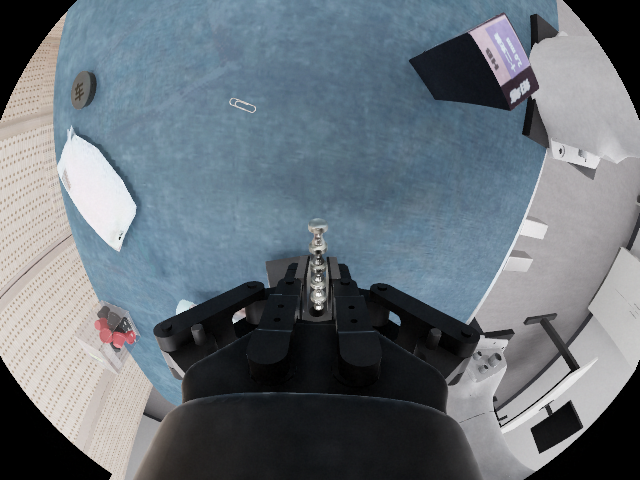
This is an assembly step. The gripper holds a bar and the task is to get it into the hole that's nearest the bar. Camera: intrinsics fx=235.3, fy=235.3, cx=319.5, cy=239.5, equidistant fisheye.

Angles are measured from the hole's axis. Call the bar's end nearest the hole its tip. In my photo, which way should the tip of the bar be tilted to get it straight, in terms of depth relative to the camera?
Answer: Toward the camera
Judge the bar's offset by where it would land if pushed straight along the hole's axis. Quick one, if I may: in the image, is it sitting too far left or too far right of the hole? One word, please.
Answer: right
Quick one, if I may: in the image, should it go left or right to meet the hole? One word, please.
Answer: left
